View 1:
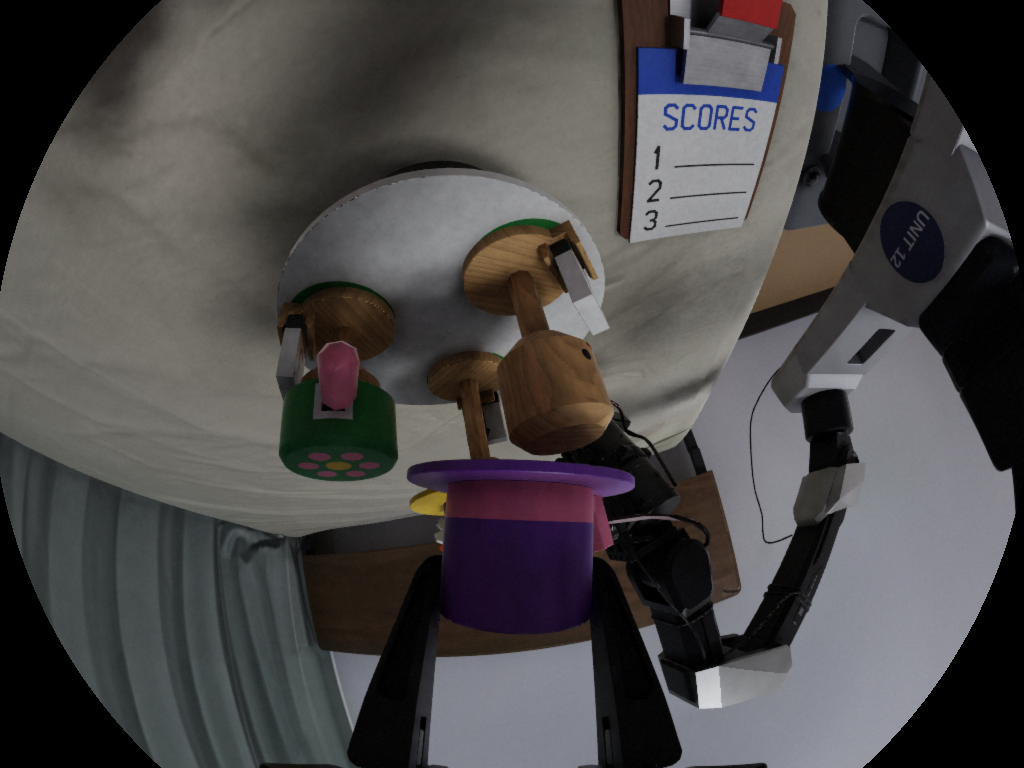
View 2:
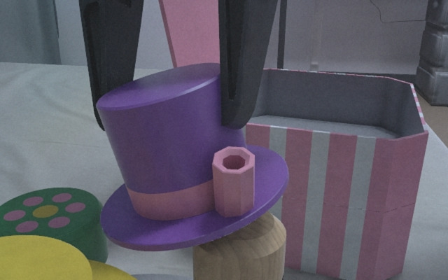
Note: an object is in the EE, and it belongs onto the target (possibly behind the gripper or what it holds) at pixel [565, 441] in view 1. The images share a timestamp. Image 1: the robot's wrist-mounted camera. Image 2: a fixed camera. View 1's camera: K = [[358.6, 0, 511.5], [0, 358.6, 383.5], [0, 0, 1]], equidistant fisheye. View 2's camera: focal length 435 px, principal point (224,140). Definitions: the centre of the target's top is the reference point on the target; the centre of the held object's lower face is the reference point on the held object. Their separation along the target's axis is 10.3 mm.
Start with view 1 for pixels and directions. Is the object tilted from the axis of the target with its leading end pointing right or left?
Right
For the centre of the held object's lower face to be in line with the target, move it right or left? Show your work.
Leading end at (520,481), target at (565,441)
Gap along the axis ≈ 10.3 mm
Pushed straight on, it lands at (514,453)
Its miss has a component of 52.7 px left
Scale that way ≈ 2.88 px/mm
Offset = 52.7 / 2.88 = 18.3 mm
So: Right
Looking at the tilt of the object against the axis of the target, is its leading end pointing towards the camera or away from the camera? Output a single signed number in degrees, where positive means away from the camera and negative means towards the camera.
-3
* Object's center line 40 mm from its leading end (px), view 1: (515,598)
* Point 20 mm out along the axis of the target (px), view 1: (580,496)
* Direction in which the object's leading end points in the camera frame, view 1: [0.04, -0.91, 0.40]
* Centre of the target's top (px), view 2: (239,219)
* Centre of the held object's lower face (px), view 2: (195,191)
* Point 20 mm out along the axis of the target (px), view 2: (240,175)
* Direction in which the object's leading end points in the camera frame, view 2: [0.25, 0.90, 0.35]
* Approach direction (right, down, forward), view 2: [-0.01, 0.93, 0.37]
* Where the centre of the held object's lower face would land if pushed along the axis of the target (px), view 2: (195,214)
